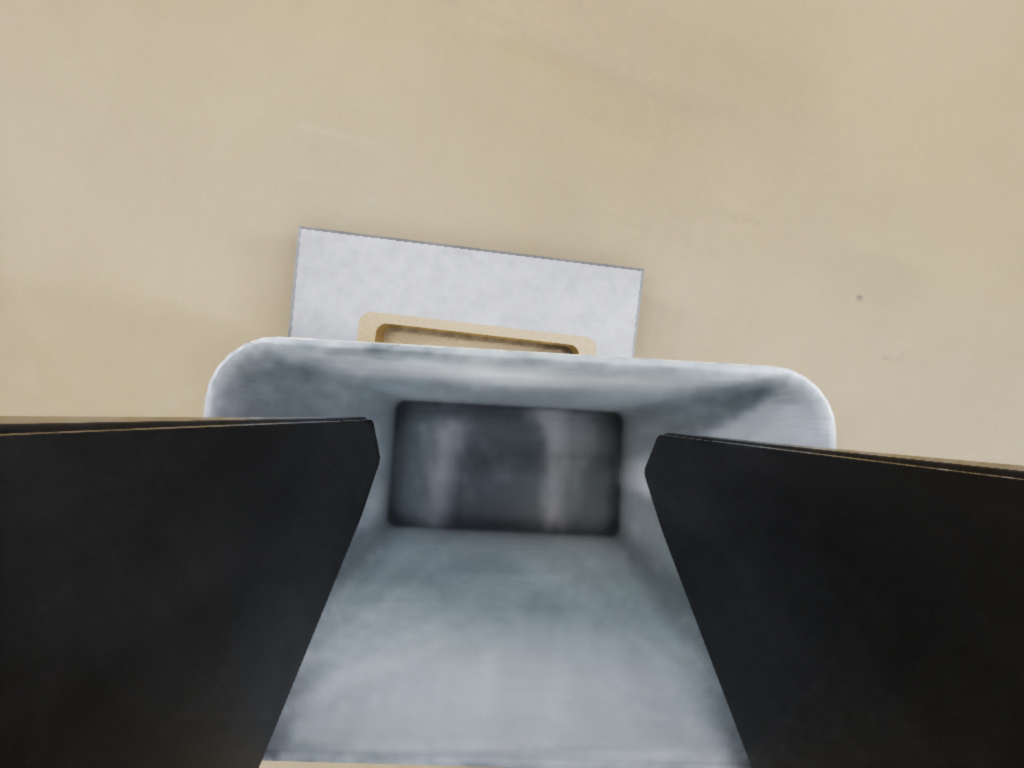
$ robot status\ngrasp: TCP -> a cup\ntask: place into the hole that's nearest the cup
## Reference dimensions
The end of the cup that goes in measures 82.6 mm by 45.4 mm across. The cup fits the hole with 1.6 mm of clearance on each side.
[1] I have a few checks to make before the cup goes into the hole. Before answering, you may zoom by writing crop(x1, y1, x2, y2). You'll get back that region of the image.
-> crop(230, 210, 750, 730)
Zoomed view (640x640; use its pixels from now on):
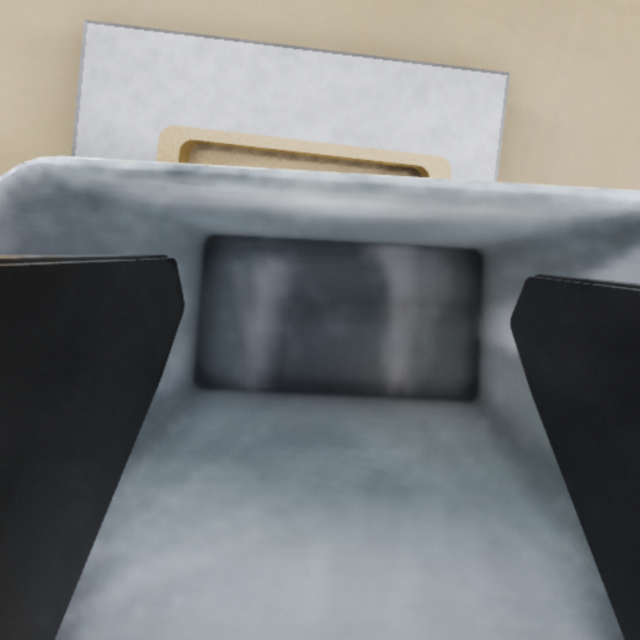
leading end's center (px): (340, 317)
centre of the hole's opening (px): (299, 223)
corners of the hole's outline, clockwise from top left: (180, 138), (430, 167), (414, 306), (166, 280)
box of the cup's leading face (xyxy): [193, 233, 481, 400]
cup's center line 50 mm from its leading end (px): (346, 349)
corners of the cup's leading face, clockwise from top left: (205, 233), (481, 249), (476, 400), (193, 387)
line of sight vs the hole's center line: 4°
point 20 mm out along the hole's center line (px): (296, 227)
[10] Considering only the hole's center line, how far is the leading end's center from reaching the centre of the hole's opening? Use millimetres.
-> Unclear from nearly end-on: roughly 13 to 32 mm. A side view would help.
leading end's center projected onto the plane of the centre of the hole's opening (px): (338, 297)
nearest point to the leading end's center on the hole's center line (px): (294, 228)
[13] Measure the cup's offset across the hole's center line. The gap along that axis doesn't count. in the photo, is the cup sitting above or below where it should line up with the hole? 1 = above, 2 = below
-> 2
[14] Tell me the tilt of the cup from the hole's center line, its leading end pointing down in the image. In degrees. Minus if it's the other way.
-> 6
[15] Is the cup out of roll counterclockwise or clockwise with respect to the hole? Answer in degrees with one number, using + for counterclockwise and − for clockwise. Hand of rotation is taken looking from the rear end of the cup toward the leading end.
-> 3
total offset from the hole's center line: 29.1 mm
